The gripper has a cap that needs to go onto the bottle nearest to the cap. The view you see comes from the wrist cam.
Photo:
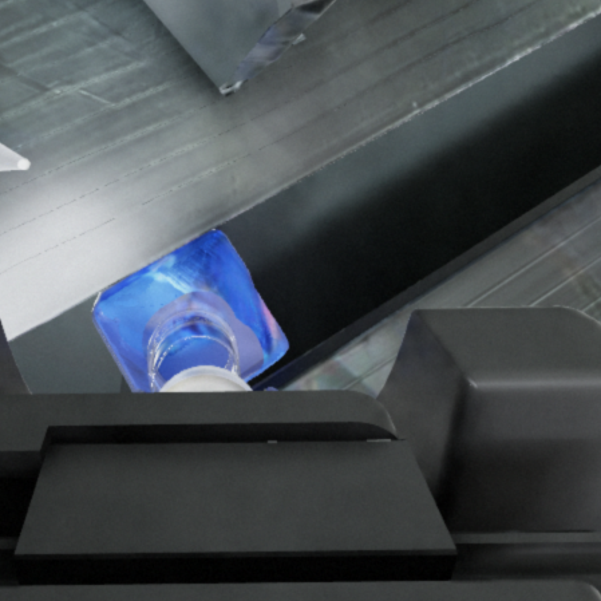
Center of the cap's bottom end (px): [206, 434]
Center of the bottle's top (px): [196, 381]
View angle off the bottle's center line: 24°
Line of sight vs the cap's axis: 10°
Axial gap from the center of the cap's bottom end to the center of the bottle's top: 15.3 mm
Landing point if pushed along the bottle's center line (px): [201, 410]
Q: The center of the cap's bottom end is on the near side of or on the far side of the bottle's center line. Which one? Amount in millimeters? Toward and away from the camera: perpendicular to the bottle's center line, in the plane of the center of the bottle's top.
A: Far side, 10.4 mm
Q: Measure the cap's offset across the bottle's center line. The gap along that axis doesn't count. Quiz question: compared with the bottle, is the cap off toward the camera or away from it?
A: Away from it
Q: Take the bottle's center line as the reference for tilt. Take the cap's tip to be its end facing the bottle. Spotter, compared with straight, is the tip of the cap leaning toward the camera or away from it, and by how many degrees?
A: Away from the camera, 19°
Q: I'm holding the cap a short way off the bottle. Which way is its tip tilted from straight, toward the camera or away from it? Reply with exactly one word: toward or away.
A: away
